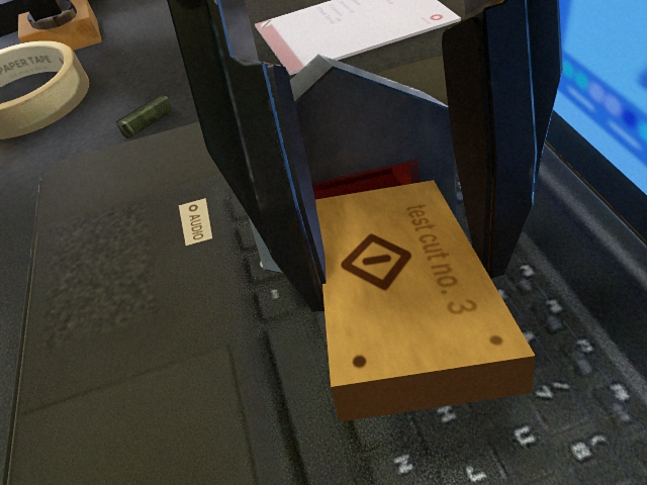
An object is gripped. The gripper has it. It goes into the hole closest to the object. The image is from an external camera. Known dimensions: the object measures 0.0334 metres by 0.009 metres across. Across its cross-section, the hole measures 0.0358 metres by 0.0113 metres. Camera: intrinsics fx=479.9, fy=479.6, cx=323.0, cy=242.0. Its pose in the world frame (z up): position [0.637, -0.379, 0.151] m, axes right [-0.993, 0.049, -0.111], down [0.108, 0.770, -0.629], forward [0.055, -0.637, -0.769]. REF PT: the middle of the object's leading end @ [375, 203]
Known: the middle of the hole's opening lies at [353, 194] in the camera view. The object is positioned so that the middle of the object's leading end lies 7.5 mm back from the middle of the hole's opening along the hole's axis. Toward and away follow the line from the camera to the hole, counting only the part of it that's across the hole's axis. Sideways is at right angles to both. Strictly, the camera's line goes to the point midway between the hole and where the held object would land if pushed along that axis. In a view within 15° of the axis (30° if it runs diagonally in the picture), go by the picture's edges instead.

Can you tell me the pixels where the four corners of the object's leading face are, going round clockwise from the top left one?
[315, 199], [433, 179], [434, 207], [320, 226]
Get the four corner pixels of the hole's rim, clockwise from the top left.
[291, 190], [409, 163], [413, 197], [299, 224]
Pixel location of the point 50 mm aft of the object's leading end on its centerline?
[410, 318]
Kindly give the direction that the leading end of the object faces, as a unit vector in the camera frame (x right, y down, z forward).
[-0.04, -0.52, 0.85]
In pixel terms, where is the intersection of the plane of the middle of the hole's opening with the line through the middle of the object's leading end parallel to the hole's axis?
[369, 193]
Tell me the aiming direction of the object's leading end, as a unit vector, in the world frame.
[0.03, -0.95, -0.32]
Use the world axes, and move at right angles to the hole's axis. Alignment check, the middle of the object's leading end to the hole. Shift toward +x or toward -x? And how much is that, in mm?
+x, 5 mm
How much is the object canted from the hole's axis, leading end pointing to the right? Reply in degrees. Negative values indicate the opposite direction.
7.5
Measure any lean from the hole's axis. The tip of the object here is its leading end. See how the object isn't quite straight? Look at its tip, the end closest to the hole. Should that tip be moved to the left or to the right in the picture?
Left
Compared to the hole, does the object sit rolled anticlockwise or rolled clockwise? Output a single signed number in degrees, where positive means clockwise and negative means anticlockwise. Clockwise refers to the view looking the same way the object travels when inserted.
0.4
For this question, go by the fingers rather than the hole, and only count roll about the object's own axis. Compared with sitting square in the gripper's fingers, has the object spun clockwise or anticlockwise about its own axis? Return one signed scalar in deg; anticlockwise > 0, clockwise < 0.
-0.7
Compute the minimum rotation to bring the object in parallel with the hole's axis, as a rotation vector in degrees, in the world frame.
[2, -2, 7]
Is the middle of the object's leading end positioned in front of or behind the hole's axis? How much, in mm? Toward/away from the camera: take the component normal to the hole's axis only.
behind, 3 mm
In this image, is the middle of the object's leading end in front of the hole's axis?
no
